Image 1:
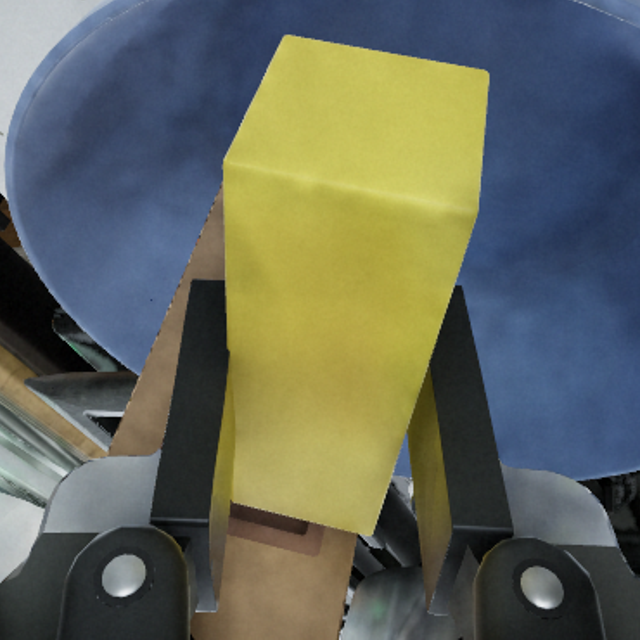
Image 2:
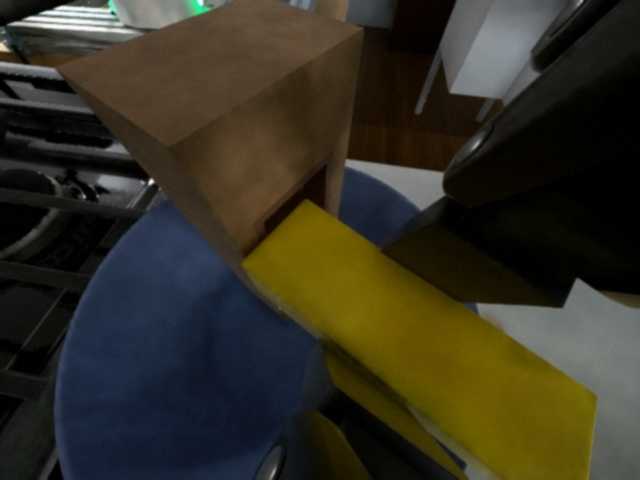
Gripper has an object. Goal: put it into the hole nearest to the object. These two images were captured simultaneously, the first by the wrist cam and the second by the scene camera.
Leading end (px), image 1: (315, 454)
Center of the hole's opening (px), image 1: (252, 445)
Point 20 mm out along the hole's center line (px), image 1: (251, 398)
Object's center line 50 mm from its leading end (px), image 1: (341, 286)
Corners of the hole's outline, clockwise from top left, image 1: (205, 366), (336, 397), (305, 536), (157, 498)
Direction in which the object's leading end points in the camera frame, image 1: [-0.07, 0.70, 0.71]
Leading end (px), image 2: (279, 247)
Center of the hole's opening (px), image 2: (300, 218)
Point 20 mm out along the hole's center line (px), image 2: (350, 250)
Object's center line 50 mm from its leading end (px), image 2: (419, 353)
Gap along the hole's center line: 1.5 mm
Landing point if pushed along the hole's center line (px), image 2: (275, 244)
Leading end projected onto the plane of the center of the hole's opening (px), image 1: (315, 457)
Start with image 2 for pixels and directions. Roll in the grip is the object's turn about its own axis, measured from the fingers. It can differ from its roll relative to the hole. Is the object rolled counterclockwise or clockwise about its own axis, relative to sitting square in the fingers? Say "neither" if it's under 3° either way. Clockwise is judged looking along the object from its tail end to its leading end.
Clockwise
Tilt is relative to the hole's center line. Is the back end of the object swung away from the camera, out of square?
Yes
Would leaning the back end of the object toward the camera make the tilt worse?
No
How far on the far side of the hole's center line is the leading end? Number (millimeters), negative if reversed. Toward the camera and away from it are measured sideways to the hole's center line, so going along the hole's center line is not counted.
-3.9
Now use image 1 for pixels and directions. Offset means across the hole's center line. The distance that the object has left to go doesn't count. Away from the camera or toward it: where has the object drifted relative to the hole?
Toward it
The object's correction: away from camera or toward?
Away from the camera.
